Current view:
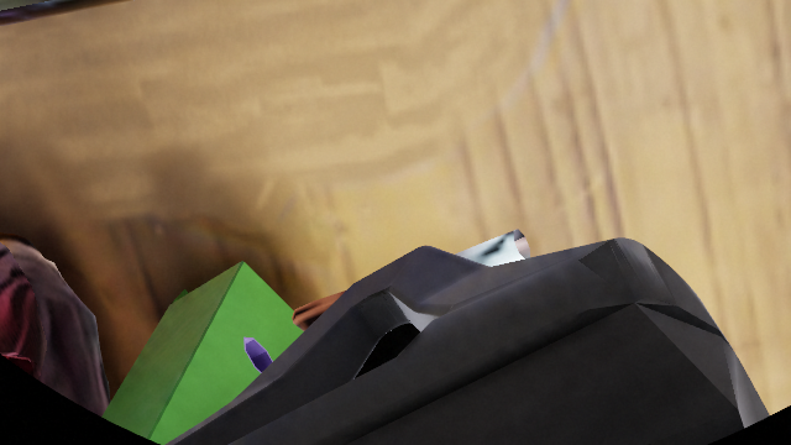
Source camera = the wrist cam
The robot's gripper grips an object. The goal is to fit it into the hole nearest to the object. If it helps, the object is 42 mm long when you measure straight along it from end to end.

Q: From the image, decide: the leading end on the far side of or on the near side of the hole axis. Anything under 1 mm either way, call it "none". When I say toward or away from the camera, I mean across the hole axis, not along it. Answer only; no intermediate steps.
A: Near side

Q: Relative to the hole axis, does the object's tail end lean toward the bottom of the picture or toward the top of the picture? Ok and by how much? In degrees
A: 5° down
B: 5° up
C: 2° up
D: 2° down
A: A

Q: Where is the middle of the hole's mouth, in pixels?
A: x=260, y=358

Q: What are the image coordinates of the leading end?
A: x=299, y=331

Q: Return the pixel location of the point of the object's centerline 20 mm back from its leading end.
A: x=397, y=293

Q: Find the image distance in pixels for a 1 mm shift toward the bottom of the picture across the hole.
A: 5.5

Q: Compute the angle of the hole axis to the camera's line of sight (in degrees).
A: 49

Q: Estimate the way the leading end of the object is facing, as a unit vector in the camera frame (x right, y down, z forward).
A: [-0.80, 0.35, 0.49]

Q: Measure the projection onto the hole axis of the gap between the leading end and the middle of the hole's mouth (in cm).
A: 1.68

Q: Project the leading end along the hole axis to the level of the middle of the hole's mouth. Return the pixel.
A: x=231, y=367
